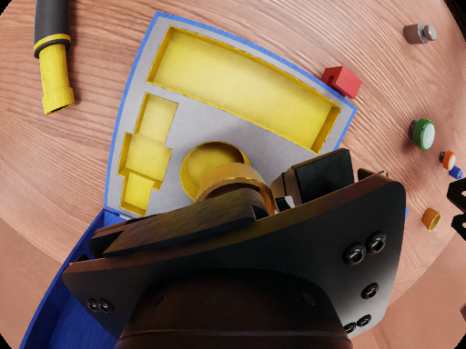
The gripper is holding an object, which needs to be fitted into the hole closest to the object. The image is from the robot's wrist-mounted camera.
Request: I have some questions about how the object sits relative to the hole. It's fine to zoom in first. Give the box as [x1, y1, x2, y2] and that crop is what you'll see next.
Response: [150, 90, 320, 260]
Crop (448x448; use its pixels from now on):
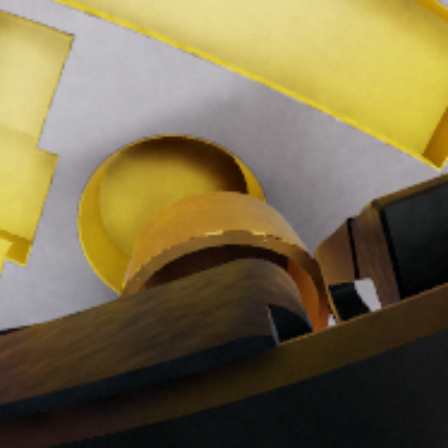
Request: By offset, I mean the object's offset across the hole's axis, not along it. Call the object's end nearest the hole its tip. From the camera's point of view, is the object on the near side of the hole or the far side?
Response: The far side.
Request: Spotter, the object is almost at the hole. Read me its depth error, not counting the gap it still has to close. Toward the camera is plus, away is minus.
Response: -8.9 mm
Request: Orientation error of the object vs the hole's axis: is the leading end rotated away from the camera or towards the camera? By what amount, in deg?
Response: towards, 9°
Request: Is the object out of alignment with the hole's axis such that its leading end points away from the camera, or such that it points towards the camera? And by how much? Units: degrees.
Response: towards, 9°
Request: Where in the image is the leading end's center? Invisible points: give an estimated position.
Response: (214, 262)
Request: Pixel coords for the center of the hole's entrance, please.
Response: (173, 229)
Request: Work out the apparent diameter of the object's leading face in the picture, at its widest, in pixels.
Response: 166 px
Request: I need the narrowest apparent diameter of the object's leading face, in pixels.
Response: 131 px
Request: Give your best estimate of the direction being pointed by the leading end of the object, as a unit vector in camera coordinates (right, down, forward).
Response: [-0.11, -0.54, 0.83]
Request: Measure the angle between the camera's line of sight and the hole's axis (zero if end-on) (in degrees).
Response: 25°
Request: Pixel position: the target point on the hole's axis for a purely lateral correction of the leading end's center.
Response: (173, 238)
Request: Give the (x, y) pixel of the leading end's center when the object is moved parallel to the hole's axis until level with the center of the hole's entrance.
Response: (213, 253)
